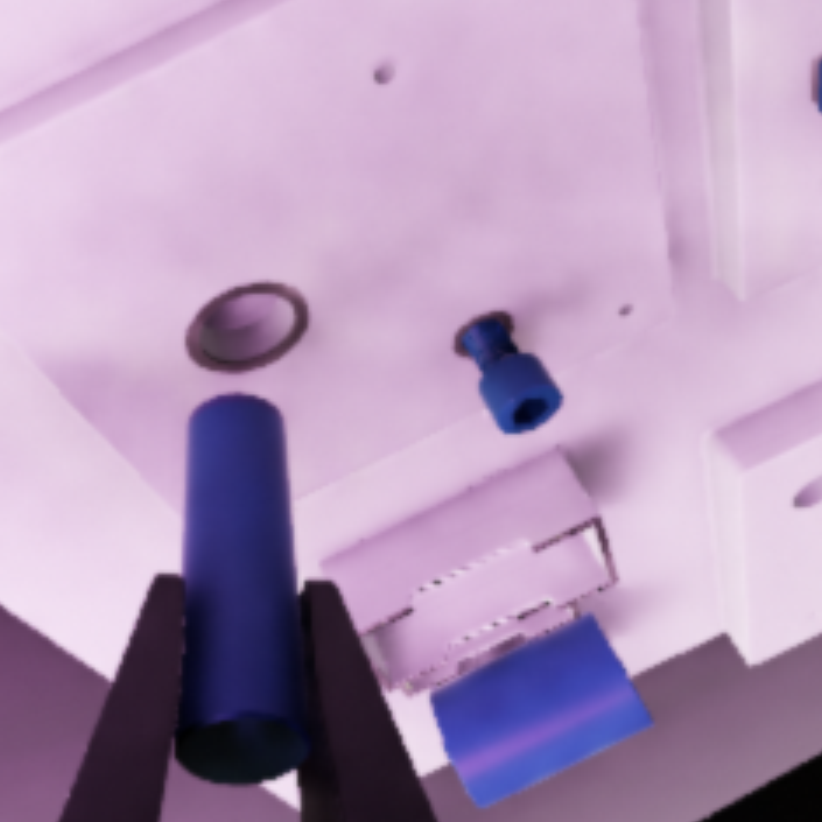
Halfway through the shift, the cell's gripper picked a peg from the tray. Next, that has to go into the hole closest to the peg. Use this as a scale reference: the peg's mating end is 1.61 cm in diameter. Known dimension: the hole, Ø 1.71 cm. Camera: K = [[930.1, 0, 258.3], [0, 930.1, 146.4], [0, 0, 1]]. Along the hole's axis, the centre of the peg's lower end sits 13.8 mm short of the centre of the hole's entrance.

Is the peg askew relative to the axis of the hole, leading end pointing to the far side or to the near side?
far side
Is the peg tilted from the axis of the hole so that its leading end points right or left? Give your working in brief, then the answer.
Leading end at [236, 426]
30 mm back along its center line: [240, 598]
If it were straight, that would be at [290, 603]
The difference has a component of 45.3 px left
At about 7.42 px/mm, that's 45.3 / 7.42 = 6.1 mm
Its back end leans asin(6.1 / 30) = 12° that way, so its leading end points right
So: right
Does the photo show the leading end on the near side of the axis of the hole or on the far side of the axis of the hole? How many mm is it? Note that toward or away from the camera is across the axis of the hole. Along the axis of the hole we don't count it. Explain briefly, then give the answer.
Leading end at [236, 426], hole at [248, 329]
Gap along the axis ≈ 13.8 mm
Pushed straight in, it lands at [216, 361]
Its miss has a component of 19.6 px to the far side
Scale that way ≈ 3.77 px/mm
Offset = 19.6 / 3.77 = 5.2 mm
So: 5.2 mm to the far side
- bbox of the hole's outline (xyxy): [199, 293, 296, 364]
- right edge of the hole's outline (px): [295, 313]
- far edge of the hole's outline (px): [257, 360]
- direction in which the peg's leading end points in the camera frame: [-0.04, -0.52, 0.86]
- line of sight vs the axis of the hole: 50 degrees
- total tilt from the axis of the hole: 15 degrees
